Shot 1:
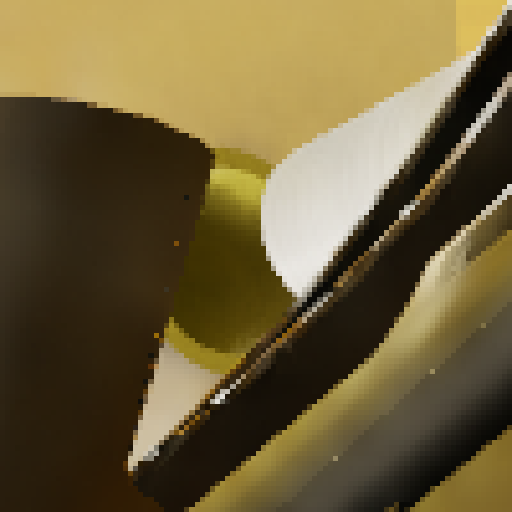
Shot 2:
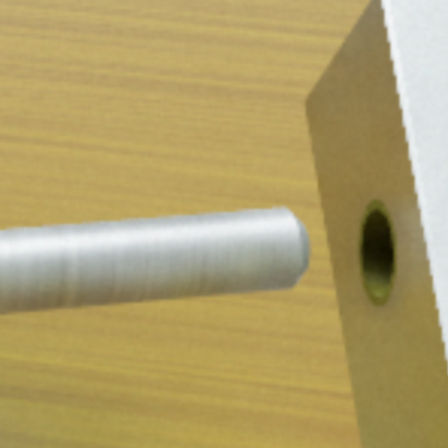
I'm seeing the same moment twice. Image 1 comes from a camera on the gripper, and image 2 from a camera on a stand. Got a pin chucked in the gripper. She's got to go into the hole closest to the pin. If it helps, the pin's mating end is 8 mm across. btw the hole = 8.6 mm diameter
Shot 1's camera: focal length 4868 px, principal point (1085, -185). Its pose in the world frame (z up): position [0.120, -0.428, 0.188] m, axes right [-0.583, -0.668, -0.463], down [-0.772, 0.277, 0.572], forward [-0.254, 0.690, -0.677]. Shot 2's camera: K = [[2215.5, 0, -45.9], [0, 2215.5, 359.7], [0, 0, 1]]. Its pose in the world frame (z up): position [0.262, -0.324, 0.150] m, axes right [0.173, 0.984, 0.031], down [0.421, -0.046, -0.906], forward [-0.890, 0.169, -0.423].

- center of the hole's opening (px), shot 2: (377, 252)
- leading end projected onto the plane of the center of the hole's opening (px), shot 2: (377, 244)
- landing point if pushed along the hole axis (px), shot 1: (225, 277)
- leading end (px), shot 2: (300, 247)
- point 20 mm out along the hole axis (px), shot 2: (180, 260)
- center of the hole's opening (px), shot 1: (231, 261)
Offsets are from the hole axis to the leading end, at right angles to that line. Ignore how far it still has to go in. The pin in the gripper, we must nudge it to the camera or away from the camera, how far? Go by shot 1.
Away from the camera, 1 mm.
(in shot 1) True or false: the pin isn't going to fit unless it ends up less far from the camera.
False
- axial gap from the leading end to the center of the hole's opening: 8 mm
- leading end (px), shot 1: (322, 239)
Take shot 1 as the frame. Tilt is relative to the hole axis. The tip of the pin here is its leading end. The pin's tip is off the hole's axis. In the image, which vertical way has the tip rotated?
Down
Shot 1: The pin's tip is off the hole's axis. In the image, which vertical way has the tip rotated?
Down
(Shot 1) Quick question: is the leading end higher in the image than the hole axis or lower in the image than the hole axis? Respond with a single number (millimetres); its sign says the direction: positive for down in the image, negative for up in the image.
1
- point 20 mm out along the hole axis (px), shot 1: (489, 160)
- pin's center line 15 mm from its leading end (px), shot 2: (154, 259)
